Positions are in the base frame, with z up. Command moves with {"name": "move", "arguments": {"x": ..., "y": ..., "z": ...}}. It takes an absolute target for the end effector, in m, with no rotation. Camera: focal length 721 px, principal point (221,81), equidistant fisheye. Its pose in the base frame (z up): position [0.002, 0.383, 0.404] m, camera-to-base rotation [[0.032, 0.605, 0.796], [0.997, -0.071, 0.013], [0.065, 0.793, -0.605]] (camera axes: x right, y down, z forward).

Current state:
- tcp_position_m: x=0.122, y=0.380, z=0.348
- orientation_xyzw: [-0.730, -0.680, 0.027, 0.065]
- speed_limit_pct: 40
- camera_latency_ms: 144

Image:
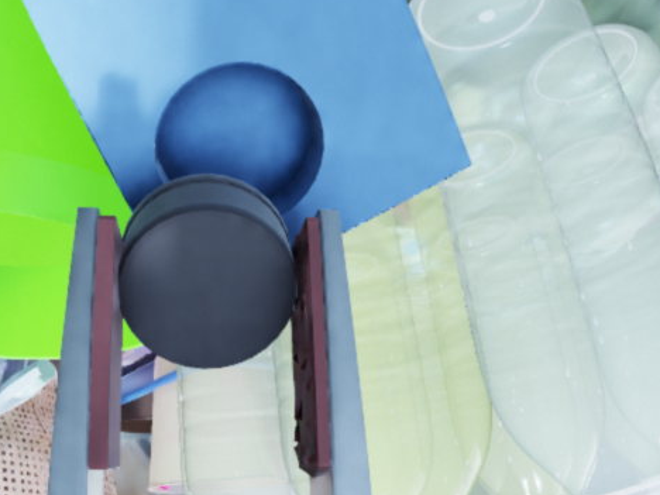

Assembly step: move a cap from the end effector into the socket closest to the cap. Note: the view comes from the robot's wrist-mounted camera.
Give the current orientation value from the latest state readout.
[-0.730, -0.680, 0.027, 0.065]
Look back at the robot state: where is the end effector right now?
x=0.122, y=0.380, z=0.348
